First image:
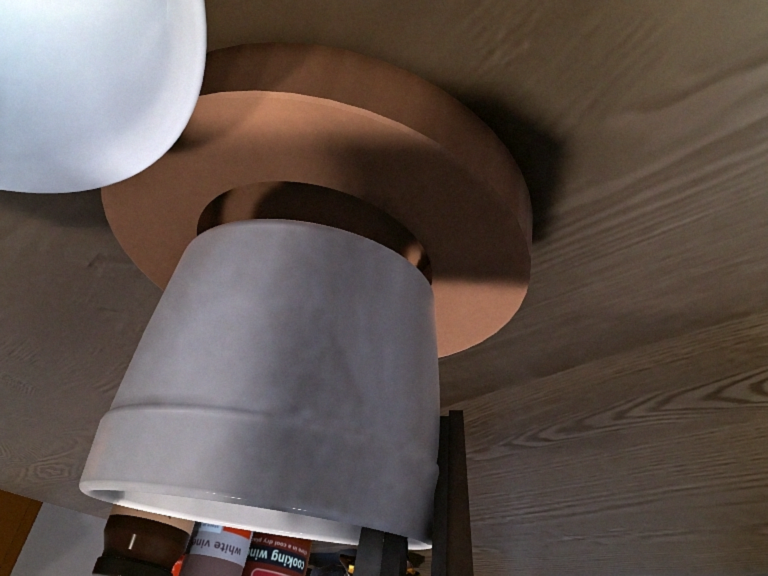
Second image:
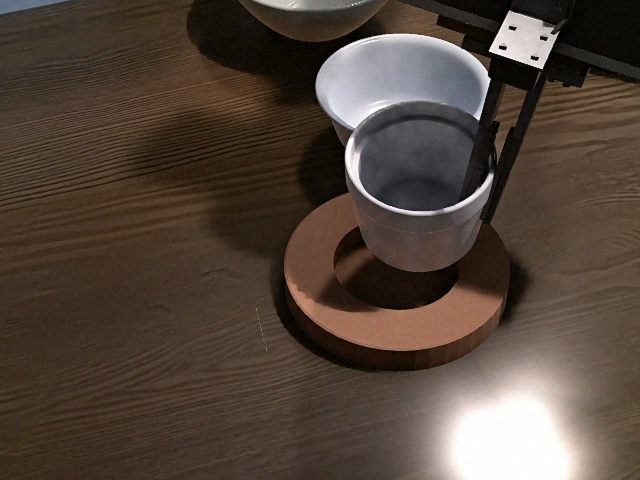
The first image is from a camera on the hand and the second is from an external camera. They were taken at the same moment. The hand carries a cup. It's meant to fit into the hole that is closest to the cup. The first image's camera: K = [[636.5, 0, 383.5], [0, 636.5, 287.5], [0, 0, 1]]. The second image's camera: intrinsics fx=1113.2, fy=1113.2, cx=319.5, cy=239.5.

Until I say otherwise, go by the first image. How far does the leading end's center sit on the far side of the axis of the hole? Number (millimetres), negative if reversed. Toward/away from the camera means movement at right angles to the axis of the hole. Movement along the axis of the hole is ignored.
-19

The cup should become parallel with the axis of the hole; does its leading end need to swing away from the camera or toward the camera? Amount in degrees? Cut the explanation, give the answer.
away, 8 deg

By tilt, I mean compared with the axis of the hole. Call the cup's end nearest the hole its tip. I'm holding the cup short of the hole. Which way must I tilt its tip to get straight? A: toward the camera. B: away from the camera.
B
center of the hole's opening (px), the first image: (314, 264)
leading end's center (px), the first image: (311, 280)
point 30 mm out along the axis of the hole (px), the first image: (292, 345)
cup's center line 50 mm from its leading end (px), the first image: (275, 457)
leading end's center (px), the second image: (419, 225)
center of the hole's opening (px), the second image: (396, 261)
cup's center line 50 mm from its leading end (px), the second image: (420, 172)
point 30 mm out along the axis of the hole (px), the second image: (398, 226)
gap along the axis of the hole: 18 mm
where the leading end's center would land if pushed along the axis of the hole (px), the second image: (417, 246)
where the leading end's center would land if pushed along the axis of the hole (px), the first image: (325, 232)

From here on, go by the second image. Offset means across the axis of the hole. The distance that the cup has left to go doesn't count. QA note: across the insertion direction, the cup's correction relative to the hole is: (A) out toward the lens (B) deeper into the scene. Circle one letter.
A

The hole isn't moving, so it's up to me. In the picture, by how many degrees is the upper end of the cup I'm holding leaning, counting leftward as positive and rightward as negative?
2°

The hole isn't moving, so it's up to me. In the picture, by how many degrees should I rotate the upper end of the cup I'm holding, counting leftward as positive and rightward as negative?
-2°

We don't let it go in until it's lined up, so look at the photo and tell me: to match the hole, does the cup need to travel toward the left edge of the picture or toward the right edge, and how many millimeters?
Toward the left edge, 12 mm
